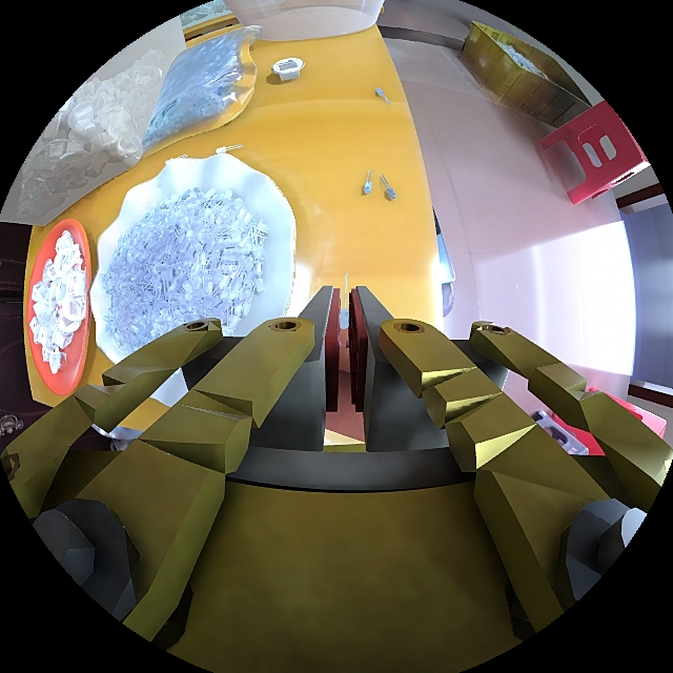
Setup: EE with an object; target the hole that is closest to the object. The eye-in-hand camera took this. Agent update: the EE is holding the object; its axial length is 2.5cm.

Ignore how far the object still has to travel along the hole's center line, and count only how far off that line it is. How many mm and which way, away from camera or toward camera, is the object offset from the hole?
6 mm toward the camera.
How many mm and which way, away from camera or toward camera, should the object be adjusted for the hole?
6 mm away from the camera.
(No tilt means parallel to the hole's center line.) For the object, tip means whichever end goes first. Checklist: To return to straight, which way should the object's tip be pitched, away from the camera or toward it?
The tip should be pitched 4° away from the camera.
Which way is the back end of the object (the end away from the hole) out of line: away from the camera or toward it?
Away from the camera
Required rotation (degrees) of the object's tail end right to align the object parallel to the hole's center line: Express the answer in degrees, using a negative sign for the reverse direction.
+1
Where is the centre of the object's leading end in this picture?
(343, 328)
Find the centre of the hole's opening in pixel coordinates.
(346, 343)
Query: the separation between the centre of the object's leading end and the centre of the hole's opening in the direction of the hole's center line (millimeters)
11
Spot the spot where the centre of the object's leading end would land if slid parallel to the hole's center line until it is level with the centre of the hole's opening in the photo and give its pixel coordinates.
(342, 350)
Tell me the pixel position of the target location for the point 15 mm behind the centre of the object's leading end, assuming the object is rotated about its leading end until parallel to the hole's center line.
(345, 296)
